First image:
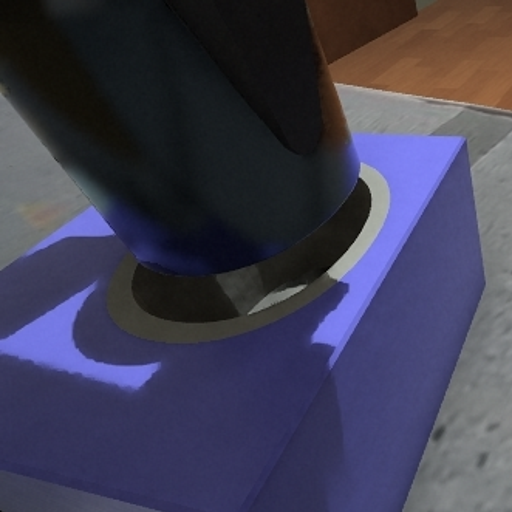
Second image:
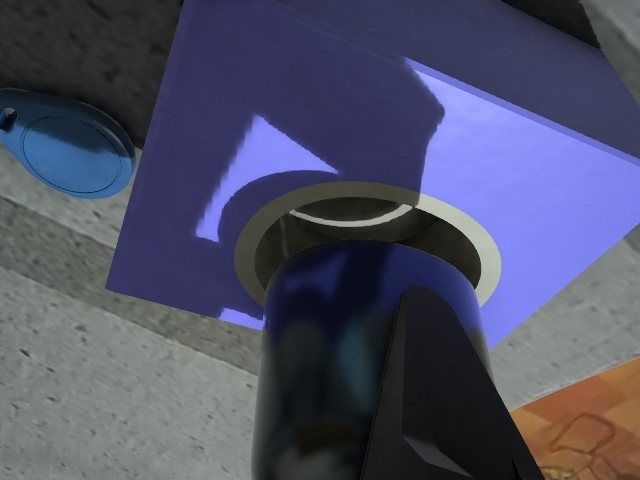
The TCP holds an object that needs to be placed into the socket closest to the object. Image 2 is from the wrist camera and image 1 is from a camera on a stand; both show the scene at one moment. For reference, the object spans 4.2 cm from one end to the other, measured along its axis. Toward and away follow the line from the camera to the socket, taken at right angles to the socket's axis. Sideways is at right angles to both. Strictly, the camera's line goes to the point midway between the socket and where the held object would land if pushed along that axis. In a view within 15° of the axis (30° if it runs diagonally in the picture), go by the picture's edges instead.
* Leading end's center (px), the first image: (255, 196)
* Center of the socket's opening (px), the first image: (260, 230)
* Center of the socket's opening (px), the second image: (367, 273)
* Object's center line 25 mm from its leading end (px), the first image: (157, 13)
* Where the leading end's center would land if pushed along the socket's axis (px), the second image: (370, 279)
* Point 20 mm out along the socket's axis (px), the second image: (373, 371)

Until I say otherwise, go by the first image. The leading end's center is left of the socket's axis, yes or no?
No

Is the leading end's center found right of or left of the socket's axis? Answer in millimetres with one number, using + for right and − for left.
1.8
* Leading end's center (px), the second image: (371, 305)
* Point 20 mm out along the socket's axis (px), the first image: (194, 108)
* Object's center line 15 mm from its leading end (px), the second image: (376, 381)
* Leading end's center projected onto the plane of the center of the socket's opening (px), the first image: (271, 226)
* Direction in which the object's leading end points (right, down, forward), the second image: [0.01, -0.71, 0.71]

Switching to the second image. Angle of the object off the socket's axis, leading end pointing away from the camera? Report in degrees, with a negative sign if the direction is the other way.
0.7
